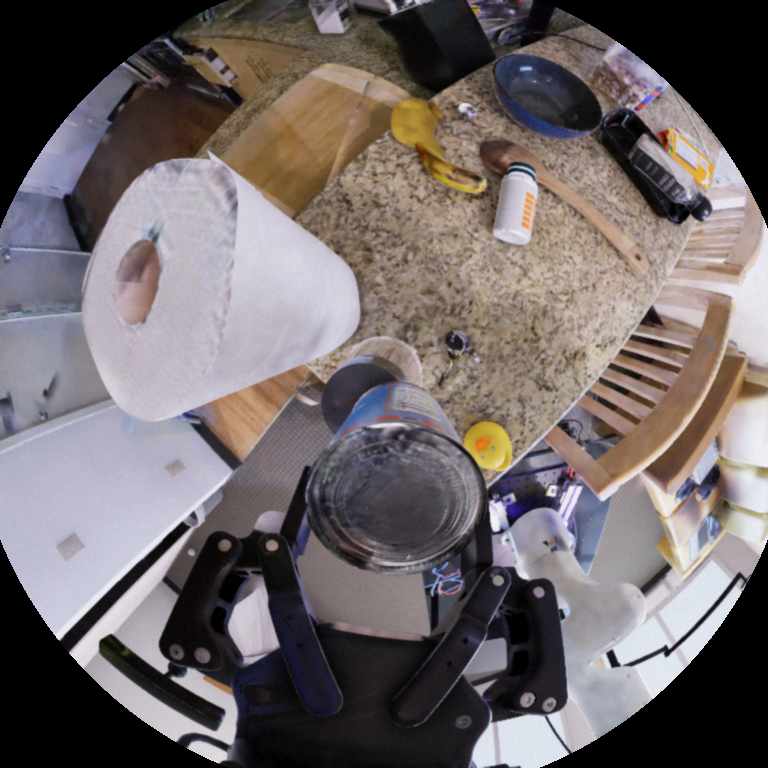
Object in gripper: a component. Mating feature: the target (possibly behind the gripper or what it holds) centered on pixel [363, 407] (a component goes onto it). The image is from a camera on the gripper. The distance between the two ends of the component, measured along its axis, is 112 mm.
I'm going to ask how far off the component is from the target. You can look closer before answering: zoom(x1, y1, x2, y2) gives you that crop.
zoom(250, 290, 550, 590)
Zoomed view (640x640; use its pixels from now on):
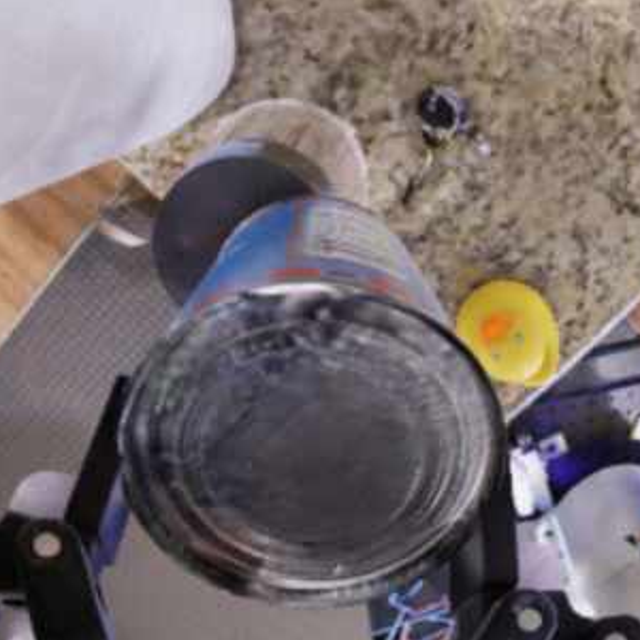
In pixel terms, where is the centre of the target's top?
x=241, y=251
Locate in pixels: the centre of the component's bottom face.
x=315, y=298
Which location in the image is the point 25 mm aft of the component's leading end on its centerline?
x=314, y=321
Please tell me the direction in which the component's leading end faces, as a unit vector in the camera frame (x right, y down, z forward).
[0.05, -0.14, 0.99]
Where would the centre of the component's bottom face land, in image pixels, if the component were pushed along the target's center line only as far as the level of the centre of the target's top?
x=317, y=285
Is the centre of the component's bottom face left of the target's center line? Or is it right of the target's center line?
right
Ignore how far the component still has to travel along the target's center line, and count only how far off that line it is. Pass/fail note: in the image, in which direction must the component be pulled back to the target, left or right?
Left
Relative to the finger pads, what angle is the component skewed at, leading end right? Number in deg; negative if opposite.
-1
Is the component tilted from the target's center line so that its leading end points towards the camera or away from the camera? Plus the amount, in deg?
5° away
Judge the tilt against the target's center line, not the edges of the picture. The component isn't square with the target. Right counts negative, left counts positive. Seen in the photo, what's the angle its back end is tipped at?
-2°
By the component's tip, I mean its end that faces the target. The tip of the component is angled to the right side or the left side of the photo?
It is angled to the left side.
